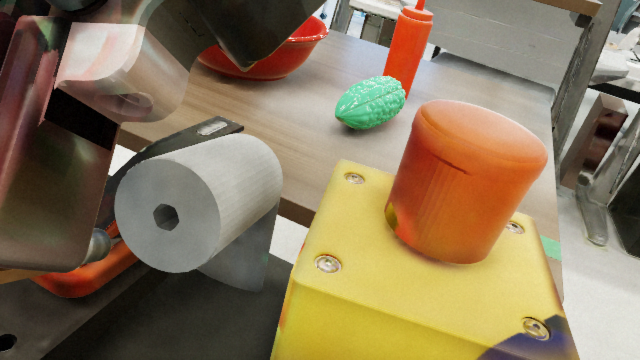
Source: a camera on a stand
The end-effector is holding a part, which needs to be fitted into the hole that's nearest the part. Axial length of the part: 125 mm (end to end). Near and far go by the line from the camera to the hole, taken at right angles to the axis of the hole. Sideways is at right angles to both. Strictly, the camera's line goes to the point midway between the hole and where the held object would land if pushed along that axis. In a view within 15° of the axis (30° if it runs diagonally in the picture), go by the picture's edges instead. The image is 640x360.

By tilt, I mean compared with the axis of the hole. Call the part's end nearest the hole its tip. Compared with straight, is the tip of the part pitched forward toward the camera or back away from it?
The tip is pitched back away from the camera.
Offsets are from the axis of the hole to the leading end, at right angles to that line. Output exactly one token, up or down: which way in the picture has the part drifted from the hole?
up
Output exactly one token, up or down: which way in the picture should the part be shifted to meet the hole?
down
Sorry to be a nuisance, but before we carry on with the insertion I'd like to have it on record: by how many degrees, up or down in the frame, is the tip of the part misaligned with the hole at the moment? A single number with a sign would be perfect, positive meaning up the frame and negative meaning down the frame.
-12°
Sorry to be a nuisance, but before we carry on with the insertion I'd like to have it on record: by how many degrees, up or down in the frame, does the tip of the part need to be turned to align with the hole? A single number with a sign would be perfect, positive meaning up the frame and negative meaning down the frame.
+12°
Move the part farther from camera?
Yes
